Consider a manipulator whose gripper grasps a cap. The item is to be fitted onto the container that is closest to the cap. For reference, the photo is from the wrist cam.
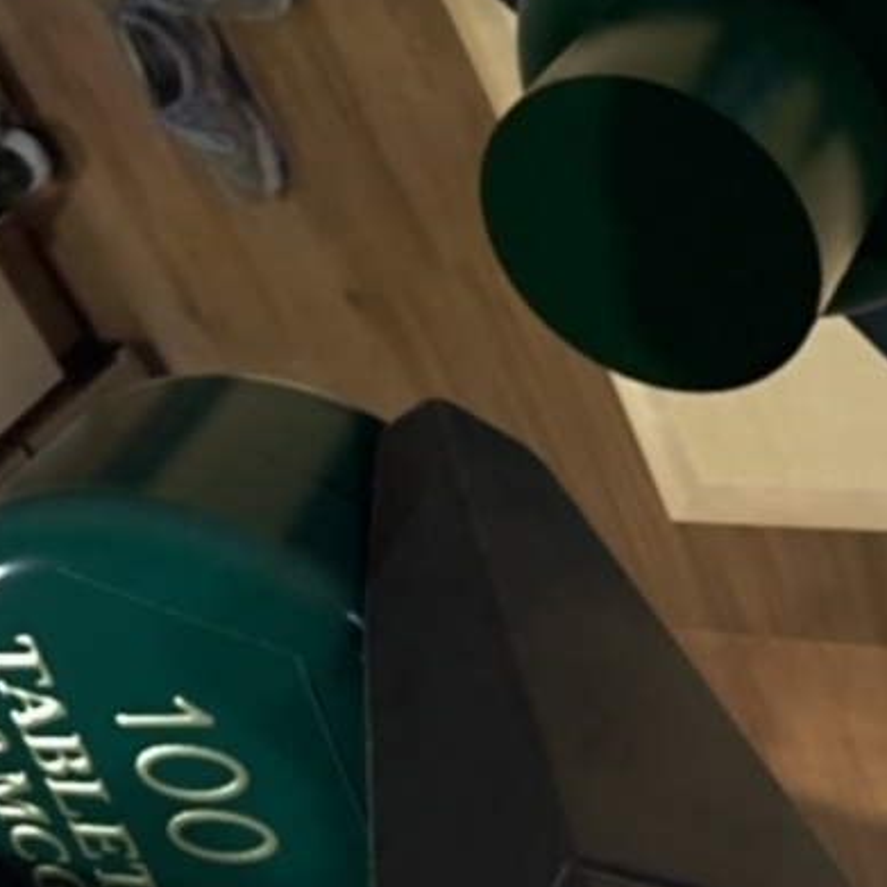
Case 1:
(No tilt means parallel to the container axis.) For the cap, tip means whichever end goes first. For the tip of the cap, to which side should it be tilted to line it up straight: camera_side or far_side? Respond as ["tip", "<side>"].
["tip", "camera_side"]
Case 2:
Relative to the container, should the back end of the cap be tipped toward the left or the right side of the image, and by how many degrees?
Toward the left side, 5 degrees
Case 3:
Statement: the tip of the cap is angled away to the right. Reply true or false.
false
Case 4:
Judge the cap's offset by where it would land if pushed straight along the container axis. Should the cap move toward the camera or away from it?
toward
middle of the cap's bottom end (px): [277, 624]
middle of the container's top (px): [643, 243]
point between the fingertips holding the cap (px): [223, 591]
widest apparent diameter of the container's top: 379 px
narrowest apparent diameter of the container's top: 277 px
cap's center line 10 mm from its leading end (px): [217, 712]
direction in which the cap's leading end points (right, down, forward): [0.38, -0.38, 0.84]
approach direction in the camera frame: [0.58, -0.56, 0.59]
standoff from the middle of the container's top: 42.3 mm
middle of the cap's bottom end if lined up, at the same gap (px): [360, 609]
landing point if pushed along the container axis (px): [562, 279]
